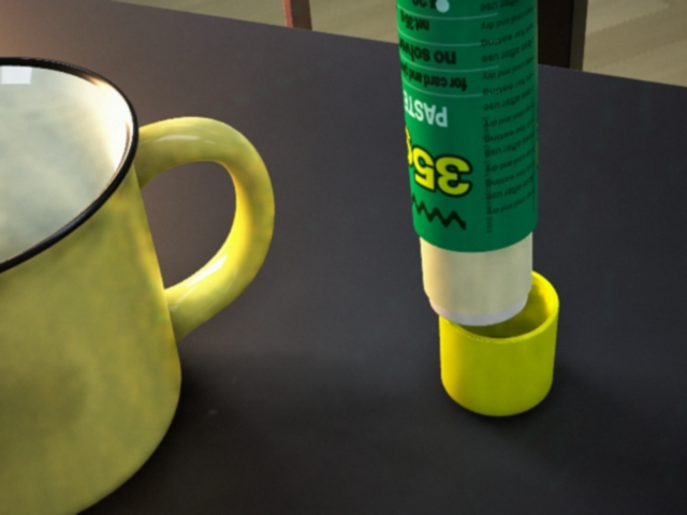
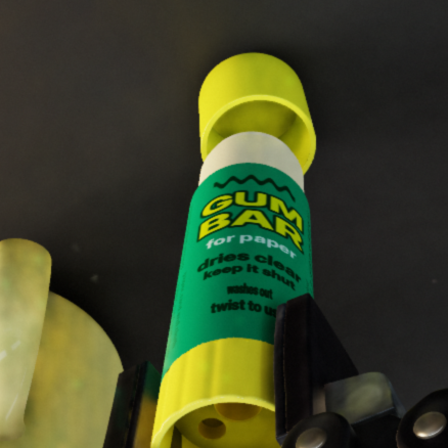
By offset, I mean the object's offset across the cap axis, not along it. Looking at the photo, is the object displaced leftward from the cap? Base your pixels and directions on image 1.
Yes
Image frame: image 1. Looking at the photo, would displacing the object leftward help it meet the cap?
No
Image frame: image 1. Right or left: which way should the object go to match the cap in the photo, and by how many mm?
Right, 5.1 mm
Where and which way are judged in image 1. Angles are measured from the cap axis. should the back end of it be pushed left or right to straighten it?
right
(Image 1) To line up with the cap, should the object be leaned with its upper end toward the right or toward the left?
Its upper end should be leaned toward the right.
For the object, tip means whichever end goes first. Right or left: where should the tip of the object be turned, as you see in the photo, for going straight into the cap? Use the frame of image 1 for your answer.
left
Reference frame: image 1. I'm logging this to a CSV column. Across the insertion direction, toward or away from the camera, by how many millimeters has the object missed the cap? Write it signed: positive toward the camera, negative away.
3.2
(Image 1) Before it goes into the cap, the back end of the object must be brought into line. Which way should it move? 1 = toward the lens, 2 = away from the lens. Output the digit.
1
